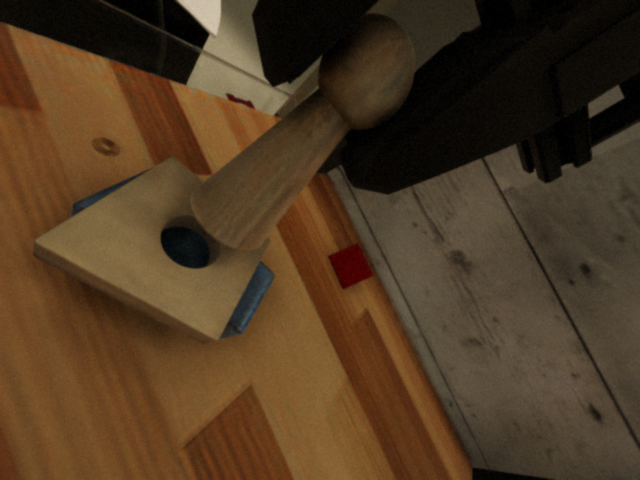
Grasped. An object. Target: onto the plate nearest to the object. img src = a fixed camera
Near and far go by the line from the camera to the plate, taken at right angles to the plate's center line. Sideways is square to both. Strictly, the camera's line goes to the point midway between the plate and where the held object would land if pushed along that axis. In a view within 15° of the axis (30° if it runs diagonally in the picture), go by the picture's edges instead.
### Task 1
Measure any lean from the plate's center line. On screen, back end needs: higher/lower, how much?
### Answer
Lower, 4°
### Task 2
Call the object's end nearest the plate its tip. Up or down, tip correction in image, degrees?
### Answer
Up 4°
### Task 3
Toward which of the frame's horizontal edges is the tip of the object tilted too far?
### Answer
Toward the bottom edge
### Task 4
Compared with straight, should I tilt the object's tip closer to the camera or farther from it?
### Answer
Farther from the camera.
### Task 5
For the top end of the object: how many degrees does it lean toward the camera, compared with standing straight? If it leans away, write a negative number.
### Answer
-14°
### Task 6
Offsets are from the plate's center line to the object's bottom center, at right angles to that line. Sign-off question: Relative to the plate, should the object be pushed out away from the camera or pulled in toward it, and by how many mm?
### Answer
In toward the camera, 5 mm
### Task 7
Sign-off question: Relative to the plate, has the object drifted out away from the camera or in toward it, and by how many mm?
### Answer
Out away from the camera, 5 mm
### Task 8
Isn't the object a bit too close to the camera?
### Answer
No
